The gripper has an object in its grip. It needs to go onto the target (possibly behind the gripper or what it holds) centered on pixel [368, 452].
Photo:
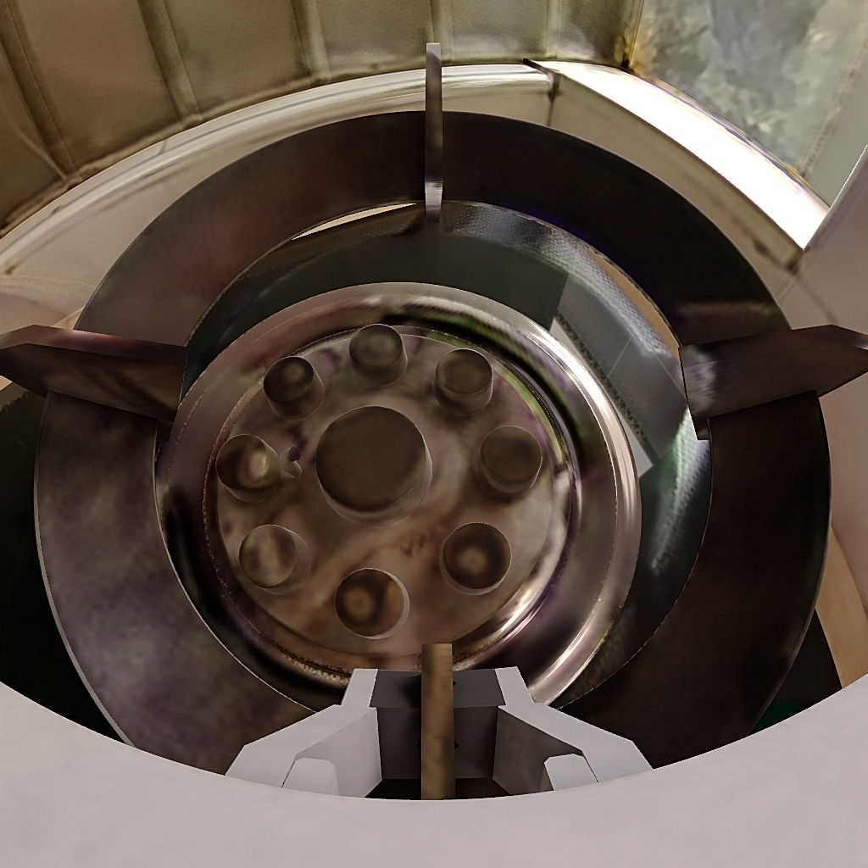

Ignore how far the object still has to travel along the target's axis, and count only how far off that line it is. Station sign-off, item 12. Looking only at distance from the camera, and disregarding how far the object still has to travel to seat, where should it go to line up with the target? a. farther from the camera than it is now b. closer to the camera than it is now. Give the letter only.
a
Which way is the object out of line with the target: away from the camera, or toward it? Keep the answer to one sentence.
It is out of line toward the camera.
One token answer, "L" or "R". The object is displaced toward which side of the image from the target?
R
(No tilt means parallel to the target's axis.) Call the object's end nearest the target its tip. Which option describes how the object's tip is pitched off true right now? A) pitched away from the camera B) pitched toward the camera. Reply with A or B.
A
